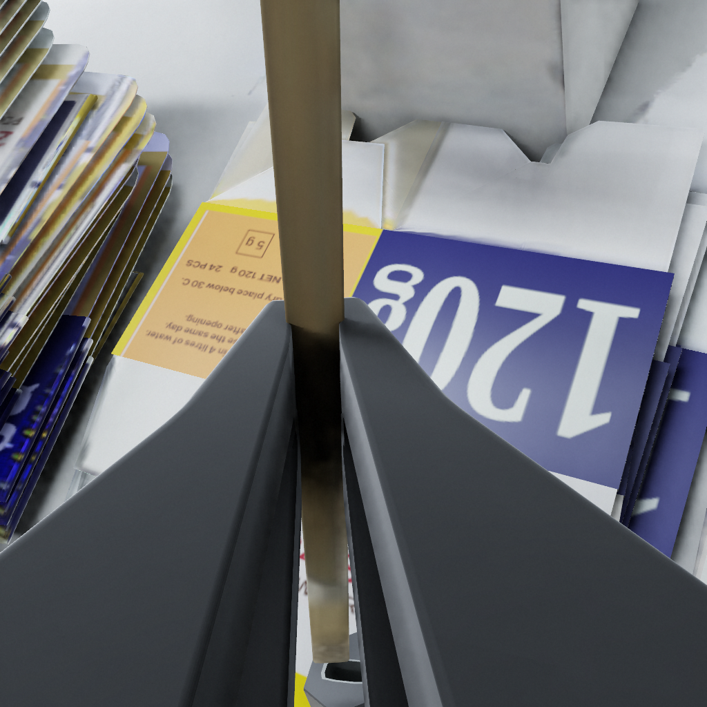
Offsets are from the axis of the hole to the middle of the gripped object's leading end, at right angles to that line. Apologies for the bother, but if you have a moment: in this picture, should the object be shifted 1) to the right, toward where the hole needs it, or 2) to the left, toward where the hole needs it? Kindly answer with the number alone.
1
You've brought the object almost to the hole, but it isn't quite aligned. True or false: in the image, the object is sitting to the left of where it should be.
True
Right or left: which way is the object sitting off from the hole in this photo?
left
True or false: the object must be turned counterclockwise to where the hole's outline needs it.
False
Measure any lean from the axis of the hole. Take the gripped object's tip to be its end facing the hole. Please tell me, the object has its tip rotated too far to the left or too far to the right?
Too far to the left.
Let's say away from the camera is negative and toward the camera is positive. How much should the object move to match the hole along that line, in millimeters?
-6 mm
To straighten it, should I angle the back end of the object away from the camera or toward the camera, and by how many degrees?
Away from the camera, 12 degrees
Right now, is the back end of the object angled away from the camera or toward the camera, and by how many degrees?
Toward the camera, 12 degrees
